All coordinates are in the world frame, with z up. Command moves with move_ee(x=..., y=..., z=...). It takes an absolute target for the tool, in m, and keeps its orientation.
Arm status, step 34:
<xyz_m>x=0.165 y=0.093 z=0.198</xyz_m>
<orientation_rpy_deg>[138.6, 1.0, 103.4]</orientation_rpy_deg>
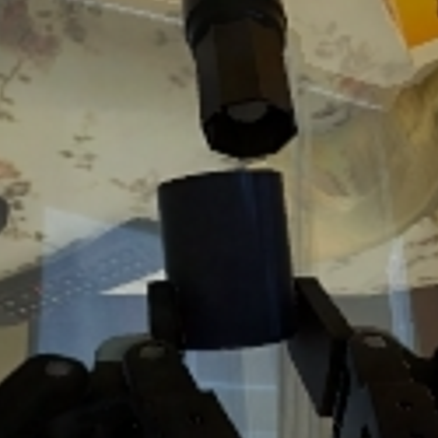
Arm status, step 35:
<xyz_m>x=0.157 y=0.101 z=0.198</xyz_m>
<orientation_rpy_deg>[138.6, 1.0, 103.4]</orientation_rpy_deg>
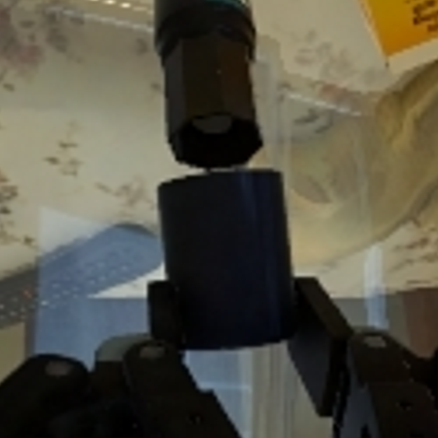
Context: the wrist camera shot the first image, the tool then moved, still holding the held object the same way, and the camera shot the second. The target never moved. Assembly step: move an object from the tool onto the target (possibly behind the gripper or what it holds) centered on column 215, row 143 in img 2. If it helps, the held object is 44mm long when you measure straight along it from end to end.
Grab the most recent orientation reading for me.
[138.6, 1.0, 103.4]

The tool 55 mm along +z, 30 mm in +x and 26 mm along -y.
move_ee(x=0.187, y=0.075, z=0.253)
